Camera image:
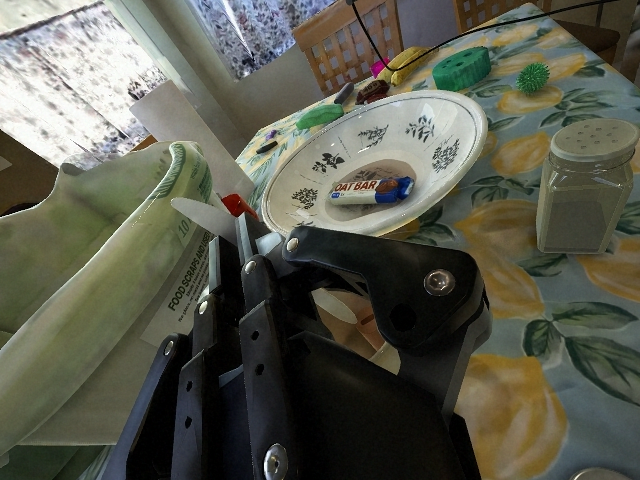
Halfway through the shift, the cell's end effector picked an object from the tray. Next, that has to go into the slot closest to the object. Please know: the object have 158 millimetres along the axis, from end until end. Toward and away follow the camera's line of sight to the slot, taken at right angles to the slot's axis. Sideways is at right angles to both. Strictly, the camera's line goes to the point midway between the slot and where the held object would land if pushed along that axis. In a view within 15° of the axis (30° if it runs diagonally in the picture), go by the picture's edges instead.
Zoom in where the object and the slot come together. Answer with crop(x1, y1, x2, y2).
crop(300, 260, 400, 360)
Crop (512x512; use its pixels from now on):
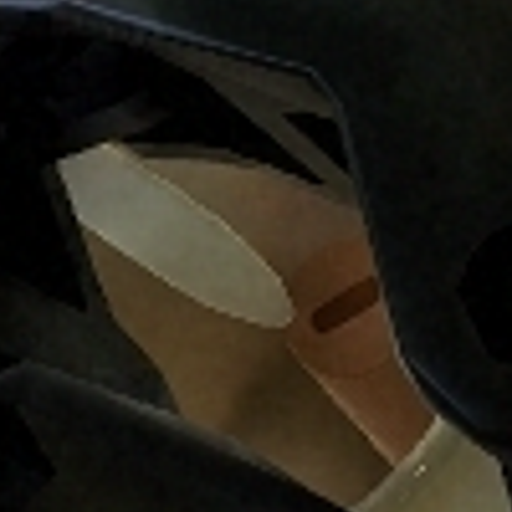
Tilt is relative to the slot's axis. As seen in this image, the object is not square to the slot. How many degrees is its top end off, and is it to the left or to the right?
8 degrees, to the left
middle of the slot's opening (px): (348, 304)
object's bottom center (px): (288, 319)
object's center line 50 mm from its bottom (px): (104, 187)
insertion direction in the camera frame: [0.46, 0.63, 0.62]
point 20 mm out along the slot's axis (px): (302, 246)
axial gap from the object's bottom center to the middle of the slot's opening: 4.4 mm
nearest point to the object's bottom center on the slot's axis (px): (338, 292)
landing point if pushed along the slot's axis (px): (298, 331)
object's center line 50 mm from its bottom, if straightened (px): (149, 159)
